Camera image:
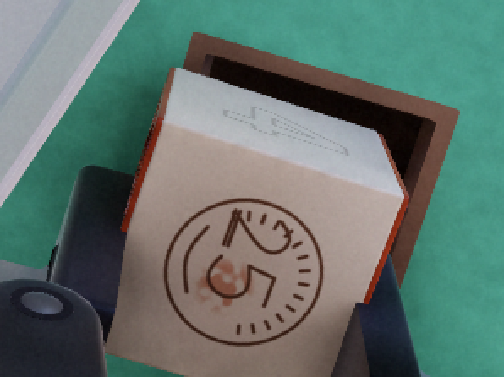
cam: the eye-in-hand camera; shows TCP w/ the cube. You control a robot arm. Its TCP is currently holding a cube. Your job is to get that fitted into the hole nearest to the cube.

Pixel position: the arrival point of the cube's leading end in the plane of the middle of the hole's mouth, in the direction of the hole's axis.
(244, 193)
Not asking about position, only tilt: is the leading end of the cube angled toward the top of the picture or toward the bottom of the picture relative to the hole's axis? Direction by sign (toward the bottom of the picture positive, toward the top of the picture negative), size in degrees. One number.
-5
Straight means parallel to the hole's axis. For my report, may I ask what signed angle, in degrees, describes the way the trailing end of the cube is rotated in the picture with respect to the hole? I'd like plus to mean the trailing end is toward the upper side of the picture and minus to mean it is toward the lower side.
-5°
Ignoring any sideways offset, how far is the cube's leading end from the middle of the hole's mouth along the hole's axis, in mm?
Hard to tell from nearly end-on: probably 0 to 17 mm. A look from the side would settle it.
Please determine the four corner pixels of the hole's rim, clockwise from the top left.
(204, 52), (437, 121), (367, 332), (144, 266)
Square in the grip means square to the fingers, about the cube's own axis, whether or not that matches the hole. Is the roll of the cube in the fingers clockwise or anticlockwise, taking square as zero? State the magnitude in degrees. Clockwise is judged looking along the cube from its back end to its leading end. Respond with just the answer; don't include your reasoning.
clockwise, 1°
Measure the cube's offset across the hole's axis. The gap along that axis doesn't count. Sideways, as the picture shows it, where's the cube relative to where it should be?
Too far left
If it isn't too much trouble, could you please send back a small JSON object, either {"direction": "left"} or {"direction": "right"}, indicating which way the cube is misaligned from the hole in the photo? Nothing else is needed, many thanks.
{"direction": "left"}
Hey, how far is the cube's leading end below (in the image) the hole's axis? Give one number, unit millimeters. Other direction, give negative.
0
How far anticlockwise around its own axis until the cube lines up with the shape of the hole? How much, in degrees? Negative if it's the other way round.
3
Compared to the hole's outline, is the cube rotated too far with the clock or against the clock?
with
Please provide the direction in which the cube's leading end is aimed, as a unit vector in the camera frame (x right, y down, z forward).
[-0.03, -0.30, 0.95]
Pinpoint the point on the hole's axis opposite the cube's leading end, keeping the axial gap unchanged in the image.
(287, 199)
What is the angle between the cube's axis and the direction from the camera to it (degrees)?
17°
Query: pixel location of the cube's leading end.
(242, 196)
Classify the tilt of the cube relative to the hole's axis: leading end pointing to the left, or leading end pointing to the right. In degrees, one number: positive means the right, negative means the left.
-6
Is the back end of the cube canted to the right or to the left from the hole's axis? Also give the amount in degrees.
right, 6°
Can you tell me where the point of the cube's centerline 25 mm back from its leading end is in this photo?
(246, 261)
